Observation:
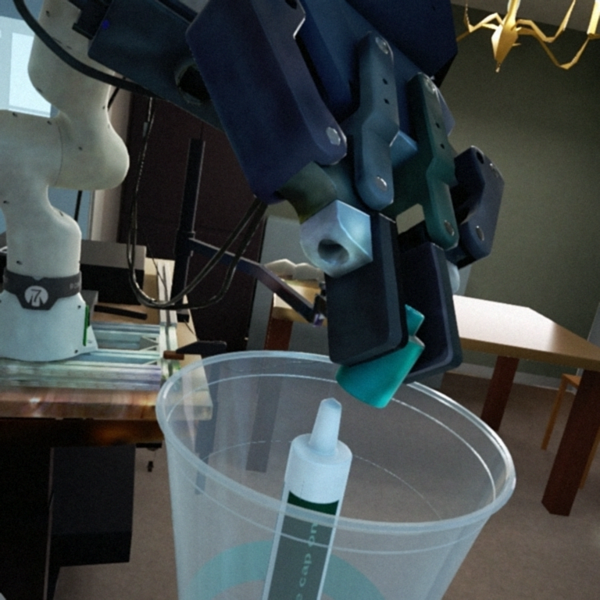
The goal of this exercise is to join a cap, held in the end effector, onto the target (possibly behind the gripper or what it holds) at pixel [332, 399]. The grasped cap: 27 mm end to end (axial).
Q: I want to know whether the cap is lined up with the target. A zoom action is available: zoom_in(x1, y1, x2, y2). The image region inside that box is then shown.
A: zoom_in(310, 340, 410, 440)
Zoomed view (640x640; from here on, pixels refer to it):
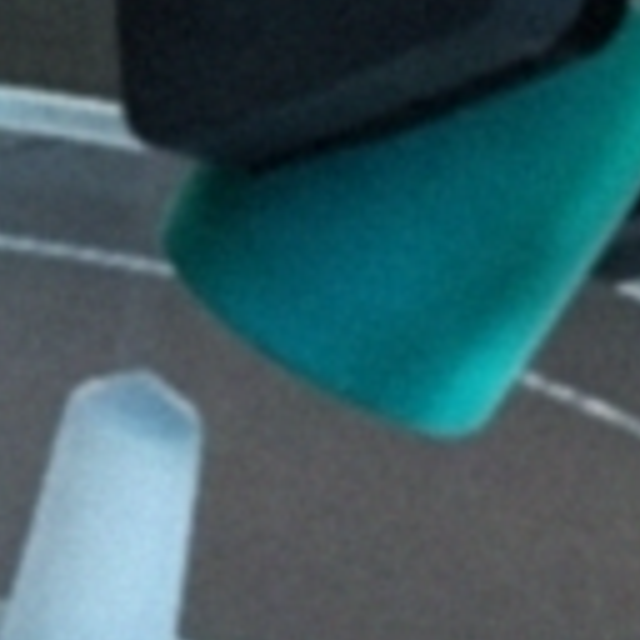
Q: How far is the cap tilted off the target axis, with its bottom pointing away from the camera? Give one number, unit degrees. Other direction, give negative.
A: -5
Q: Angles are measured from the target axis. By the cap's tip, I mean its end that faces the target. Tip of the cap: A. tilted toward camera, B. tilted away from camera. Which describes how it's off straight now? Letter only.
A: A
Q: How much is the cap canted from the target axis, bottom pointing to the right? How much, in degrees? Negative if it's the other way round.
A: -18
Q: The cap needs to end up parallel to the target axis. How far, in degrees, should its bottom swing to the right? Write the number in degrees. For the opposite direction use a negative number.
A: 18
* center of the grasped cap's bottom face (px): [314, 327]
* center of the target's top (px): [141, 382]
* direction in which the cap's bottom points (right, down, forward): [-0.48, 0.86, 0.17]
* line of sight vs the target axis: 67 deg
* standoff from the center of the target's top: 4 mm
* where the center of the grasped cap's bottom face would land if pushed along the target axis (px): [294, 417]
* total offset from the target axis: 7 mm
